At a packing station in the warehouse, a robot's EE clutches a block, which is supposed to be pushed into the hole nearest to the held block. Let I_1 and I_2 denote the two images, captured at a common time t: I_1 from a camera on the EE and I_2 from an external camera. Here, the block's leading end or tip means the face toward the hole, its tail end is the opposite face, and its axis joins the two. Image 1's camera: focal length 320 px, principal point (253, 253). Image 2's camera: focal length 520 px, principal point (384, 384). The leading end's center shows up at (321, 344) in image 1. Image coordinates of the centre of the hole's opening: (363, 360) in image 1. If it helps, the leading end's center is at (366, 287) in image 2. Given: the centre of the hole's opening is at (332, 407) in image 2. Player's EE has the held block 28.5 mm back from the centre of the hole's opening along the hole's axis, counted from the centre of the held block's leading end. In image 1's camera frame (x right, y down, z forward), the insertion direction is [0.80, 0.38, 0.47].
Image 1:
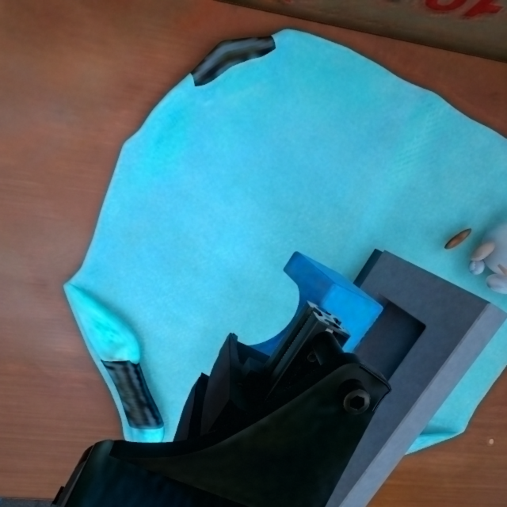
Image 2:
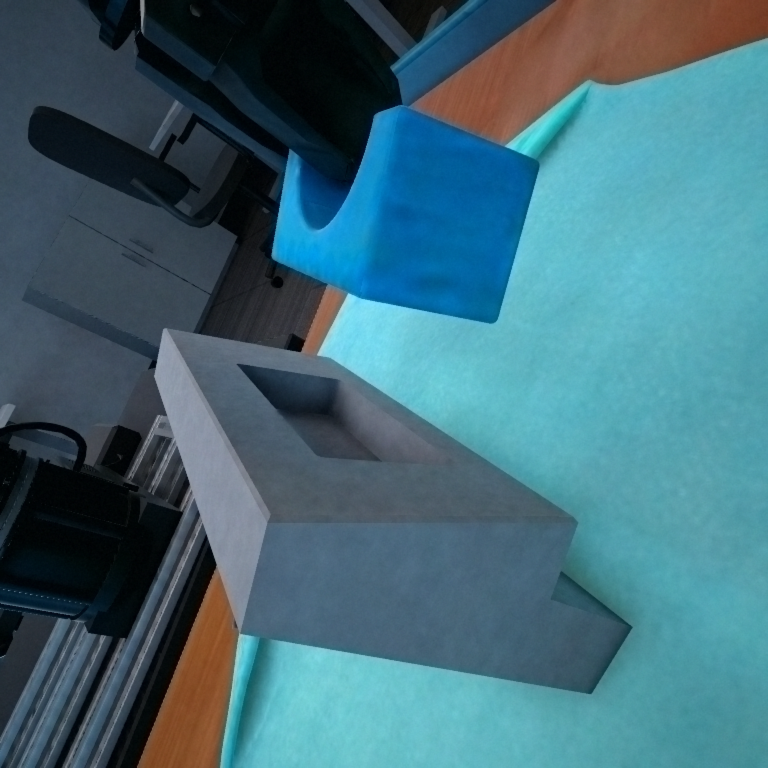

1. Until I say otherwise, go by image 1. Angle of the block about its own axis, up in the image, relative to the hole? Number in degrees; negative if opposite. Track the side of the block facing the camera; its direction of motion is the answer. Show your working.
Across its leading end, its midline runs from (284, 395) to (361, 289)
Matched to the hole, that would run from (285, 397) to (359, 288)
So it's rolled about 2° down in the image
=> -2
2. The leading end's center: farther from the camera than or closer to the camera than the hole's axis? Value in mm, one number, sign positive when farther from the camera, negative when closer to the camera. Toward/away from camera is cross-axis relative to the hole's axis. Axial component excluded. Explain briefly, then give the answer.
Image 1: leading end at (321, 344), hole at (363, 360)
Image 2: leading end at (366, 287), hole at (332, 407)
Let g be the gap along the axis, d the offset away from image 1's camera, and s the offset downward in image 1
s ≈ -0.7 mm
In image 1 it looks 17.9 mm out along the axis: 0.62 g + 0.78 d = 17.9
In image 2 it looks 27.5 mm out along the axis: 0.97 g + 0.19 d + 0.16 s = 27.5
Solving: g = 28.4 mm, d = 0.4 mm
=> 0.4
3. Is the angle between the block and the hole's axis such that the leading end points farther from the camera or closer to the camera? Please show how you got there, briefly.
If it were straight, the block would be seen about 46° from end-on
It's seen about 42° from end-on
Its tail end leans 46 - 42 = 4° closer to the camera, so its leading end points farther from the camera
=> Farther
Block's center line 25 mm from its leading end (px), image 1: (279, 329)
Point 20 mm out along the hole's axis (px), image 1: (334, 350)
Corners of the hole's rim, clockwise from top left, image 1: (376, 291), (427, 325), (347, 438), (312, 388)
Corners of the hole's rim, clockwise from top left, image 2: (235, 363), (340, 379), (461, 467), (317, 457)
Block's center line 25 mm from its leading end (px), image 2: (392, 169)
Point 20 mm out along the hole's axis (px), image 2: (353, 323)
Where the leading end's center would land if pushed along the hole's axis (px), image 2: (334, 408)
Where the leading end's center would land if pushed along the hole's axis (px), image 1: (363, 359)
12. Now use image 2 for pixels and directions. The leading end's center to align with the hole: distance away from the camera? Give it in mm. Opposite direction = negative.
0.4
